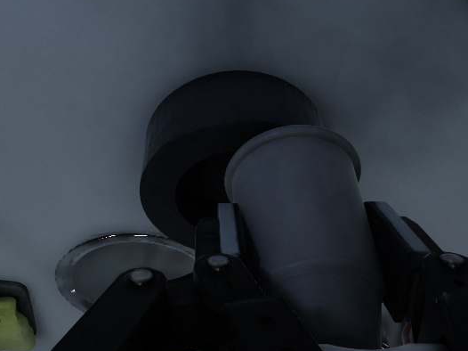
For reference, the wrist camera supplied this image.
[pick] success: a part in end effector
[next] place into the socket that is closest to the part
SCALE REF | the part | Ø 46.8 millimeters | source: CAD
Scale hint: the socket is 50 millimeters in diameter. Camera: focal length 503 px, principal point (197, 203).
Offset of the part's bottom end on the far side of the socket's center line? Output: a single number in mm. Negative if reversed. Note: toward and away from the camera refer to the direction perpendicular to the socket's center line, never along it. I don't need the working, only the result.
-21.1
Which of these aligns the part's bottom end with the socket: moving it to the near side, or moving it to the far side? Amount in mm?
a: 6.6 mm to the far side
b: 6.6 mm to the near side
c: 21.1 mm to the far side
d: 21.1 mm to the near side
c
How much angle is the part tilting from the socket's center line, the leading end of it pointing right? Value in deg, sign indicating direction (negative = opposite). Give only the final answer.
-1
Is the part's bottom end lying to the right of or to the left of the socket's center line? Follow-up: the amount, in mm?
right, 20.8 mm
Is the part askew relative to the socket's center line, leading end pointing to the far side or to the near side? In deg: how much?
0°
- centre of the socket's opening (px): (237, 197)
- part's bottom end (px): (290, 174)
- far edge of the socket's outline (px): (243, 236)
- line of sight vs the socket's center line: 47°
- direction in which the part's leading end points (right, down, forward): [0.00, -0.73, 0.68]
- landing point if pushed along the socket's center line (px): (287, 152)
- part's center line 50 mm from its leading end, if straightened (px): (311, 298)
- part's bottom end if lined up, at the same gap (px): (238, 219)
